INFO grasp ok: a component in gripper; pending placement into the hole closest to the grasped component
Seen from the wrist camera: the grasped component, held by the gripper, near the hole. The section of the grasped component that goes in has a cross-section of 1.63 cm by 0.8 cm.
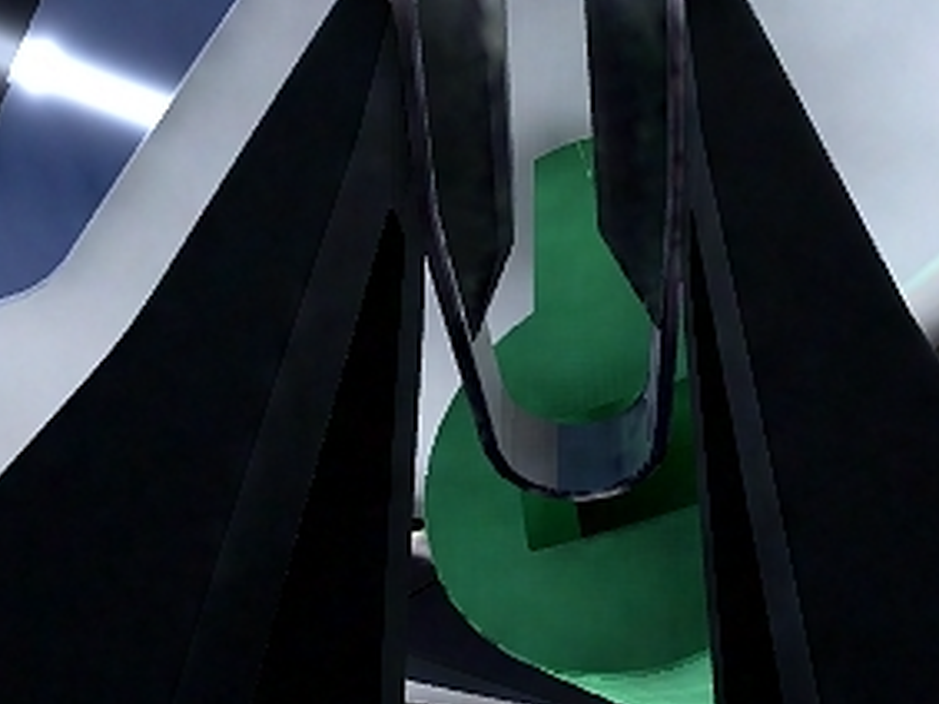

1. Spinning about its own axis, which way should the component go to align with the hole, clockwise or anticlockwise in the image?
It should go anticlockwise.
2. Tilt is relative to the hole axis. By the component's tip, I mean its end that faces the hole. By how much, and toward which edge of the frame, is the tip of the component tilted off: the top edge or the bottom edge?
15° toward the bottom edge
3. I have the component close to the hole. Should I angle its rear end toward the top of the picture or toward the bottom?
Bottom
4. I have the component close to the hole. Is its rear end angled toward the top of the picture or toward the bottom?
Top
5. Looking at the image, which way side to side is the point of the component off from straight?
Left
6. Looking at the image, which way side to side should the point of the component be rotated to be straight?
Right
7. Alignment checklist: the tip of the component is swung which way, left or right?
left
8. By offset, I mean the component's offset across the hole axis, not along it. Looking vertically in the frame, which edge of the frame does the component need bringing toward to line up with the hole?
The top edge
